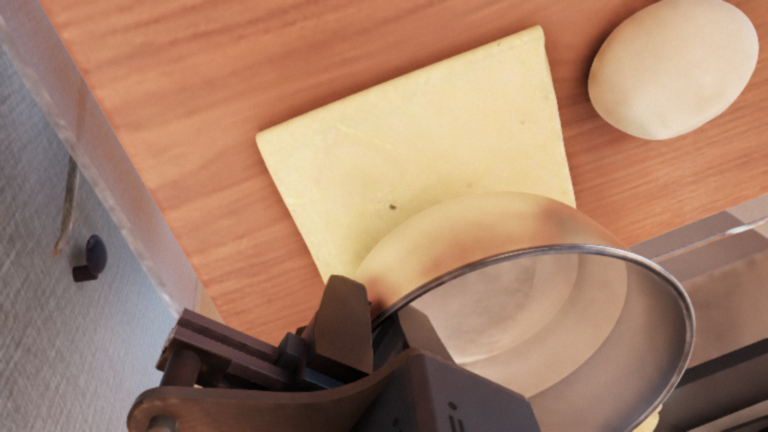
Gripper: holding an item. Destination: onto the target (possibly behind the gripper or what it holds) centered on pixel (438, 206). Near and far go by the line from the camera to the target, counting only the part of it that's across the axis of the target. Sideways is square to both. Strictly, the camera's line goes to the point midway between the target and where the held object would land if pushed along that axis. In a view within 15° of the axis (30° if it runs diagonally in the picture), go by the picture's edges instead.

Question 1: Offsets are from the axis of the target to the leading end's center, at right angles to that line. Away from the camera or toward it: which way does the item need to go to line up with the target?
toward

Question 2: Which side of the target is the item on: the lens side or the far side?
the far side

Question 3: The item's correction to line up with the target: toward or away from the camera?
Toward

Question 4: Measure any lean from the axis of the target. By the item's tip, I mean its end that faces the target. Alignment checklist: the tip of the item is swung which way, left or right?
right

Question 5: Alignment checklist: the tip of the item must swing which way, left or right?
left

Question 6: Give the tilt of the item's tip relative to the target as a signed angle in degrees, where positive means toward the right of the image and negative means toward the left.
+6°

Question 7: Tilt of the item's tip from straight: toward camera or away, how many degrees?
Toward, 6°

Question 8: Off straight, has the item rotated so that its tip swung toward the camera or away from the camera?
Toward the camera
